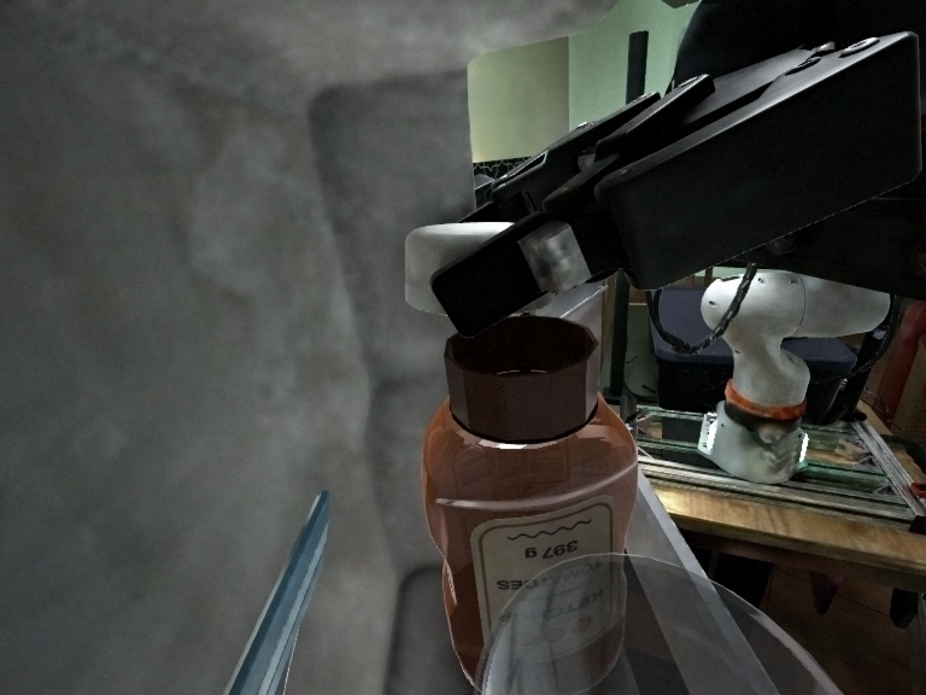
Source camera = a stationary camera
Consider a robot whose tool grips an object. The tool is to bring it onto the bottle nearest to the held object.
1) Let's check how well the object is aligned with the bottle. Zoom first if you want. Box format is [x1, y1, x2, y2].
[370, 120, 690, 440]
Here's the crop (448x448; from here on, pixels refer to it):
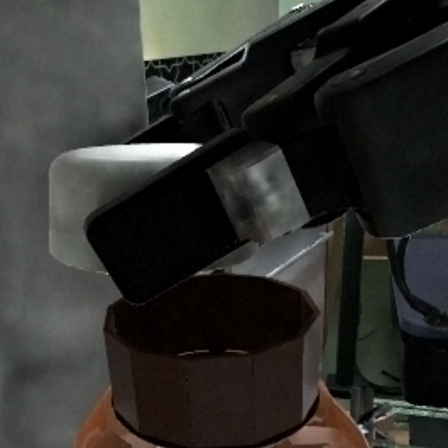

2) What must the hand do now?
Tilt the object's tail end 5° to the left and 3° toward the viewer, pivoting on its lower end. Move the object 11.8 mm to the right and 26.1 mm toward the viewer. Then slide it straight on.
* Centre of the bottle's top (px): (207, 308)
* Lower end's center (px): (153, 245)
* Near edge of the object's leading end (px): (151, 277)
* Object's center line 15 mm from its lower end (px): (152, 188)
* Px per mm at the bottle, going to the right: 4.5
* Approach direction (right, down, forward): [0.11, 0.91, 0.40]
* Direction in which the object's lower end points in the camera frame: [0.02, 0.93, 0.37]
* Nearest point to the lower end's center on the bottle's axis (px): (205, 275)
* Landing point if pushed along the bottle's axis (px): (156, 273)
